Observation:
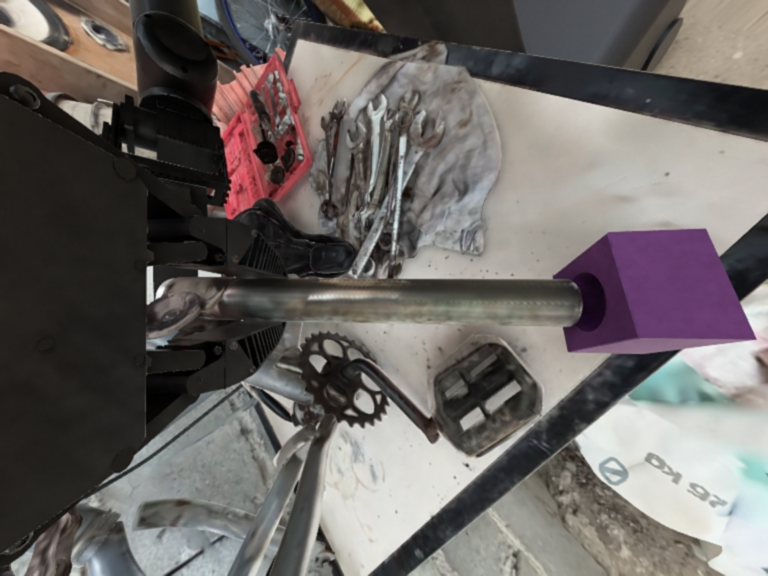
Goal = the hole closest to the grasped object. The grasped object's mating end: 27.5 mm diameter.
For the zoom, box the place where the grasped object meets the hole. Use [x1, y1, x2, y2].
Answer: [370, 120, 660, 410]
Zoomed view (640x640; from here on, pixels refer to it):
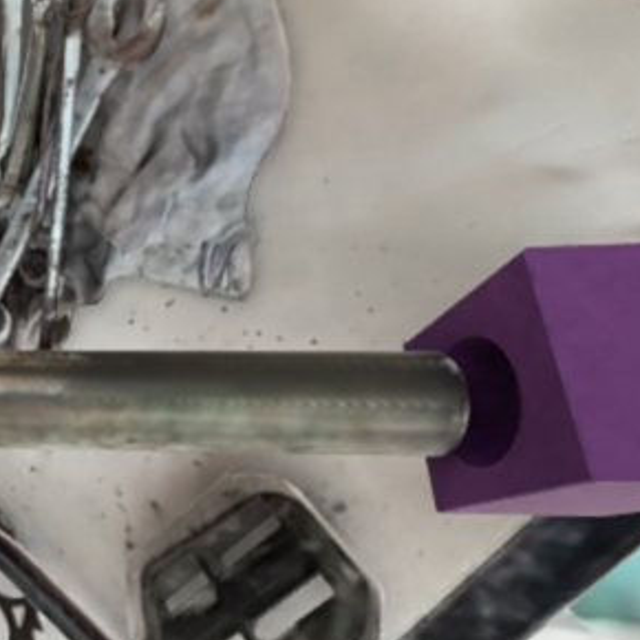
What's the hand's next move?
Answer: Swing the grasped object's rear end 3° away from the camera, pivoting on its leading end. Shift the grasped object 10.6 mm toward the camera. Then slide it straight in.
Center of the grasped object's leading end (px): [434, 403]
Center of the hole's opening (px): [473, 401]
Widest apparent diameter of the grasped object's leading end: 106 px
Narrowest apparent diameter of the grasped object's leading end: 66 px
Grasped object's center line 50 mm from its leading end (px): [238, 401]
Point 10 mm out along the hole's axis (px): [428, 401]
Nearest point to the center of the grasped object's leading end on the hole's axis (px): [459, 401]
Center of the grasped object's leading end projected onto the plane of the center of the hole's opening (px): [447, 403]
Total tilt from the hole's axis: 3°
